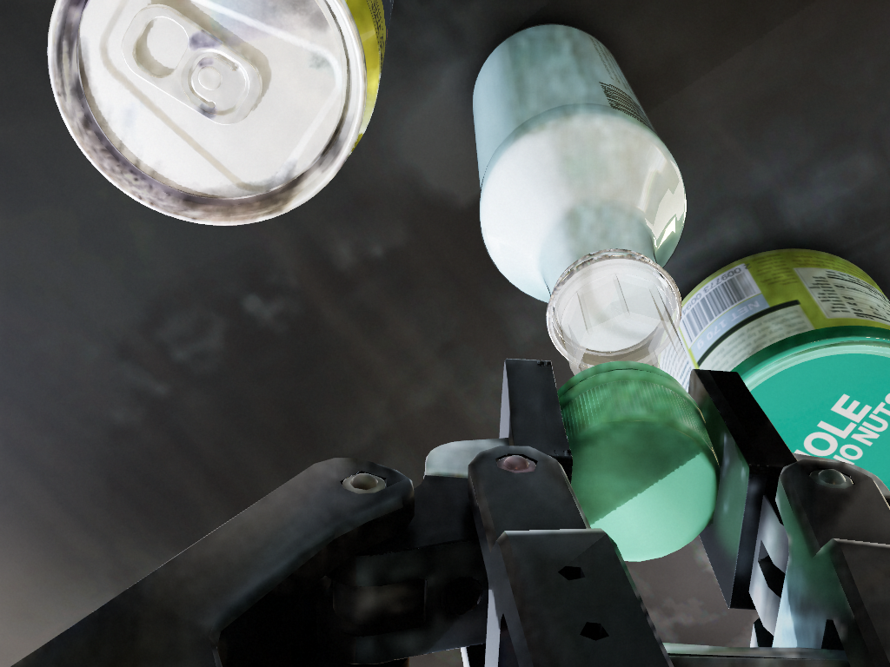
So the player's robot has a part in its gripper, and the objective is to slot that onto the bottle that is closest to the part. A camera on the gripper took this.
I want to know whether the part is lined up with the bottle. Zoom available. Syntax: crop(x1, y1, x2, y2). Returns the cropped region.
crop(410, 170, 740, 500)
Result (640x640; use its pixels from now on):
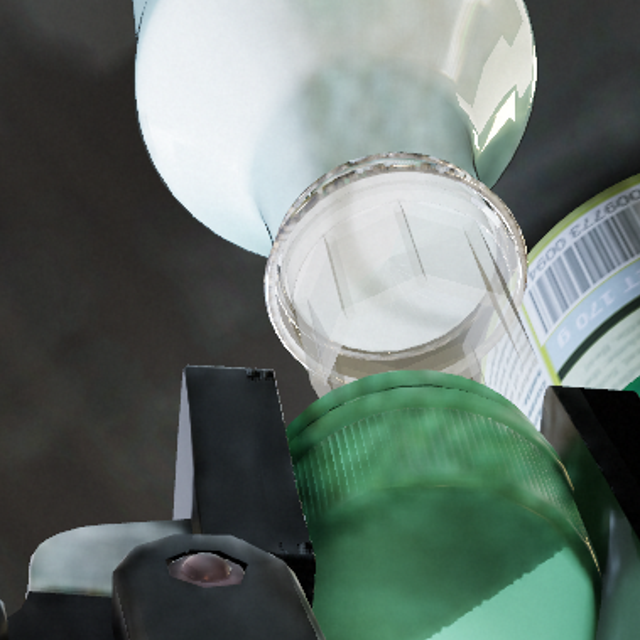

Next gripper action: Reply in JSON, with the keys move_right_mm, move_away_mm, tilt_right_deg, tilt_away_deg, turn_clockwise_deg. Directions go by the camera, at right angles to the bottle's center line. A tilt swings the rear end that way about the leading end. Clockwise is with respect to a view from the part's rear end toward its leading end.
{"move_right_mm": 4.6, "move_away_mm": 2.3, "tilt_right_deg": 0, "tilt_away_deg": 7, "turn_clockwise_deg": 0}

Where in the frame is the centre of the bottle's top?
(424,372)

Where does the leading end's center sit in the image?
(405,503)

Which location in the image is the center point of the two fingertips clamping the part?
(394,487)

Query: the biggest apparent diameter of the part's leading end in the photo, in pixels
303 px

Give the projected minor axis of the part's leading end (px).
261 px

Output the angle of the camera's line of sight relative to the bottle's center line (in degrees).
33°

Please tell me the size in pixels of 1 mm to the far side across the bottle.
9.1

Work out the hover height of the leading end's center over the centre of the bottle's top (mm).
22.1 mm

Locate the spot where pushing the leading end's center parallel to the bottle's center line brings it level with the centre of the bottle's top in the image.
(369,366)

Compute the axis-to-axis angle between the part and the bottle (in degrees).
7°
